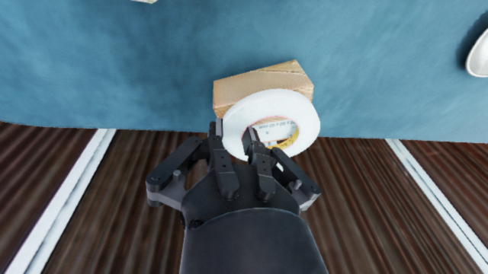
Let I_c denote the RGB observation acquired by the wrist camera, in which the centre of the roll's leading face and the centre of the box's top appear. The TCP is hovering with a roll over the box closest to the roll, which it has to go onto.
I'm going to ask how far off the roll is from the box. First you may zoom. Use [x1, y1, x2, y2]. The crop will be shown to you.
[170, 30, 360, 220]
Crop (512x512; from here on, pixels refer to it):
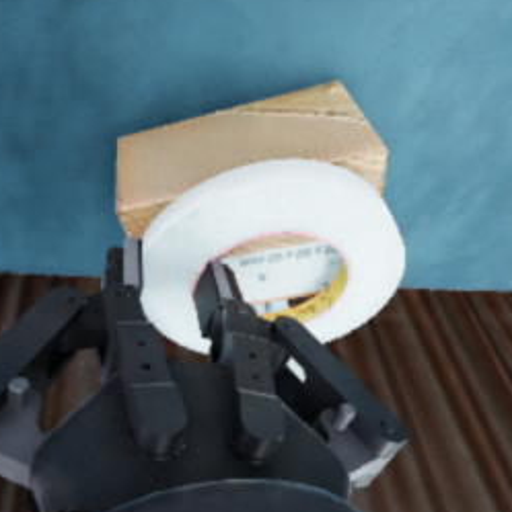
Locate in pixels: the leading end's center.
(264, 270)
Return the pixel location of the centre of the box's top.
(258, 252)
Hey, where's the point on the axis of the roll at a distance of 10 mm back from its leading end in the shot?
(267, 286)
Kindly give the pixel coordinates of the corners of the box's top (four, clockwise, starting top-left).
(111, 209), (390, 149), (373, 285), (167, 322)
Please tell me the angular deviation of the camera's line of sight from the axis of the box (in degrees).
47°
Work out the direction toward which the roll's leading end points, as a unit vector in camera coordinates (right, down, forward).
[-0.04, -0.79, 0.61]
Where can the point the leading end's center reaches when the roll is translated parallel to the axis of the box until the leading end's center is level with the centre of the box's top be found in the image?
(262, 260)
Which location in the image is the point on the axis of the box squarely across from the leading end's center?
(260, 262)
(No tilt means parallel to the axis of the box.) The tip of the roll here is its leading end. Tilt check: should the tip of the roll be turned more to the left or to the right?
left
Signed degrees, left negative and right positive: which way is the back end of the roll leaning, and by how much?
-2°
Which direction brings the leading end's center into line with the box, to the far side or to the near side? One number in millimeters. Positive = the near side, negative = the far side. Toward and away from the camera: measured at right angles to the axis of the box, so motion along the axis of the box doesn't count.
6
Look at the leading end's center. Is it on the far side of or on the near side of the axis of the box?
Far side
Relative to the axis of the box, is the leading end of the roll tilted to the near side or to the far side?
Near side
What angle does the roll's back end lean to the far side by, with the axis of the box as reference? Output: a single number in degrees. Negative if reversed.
2
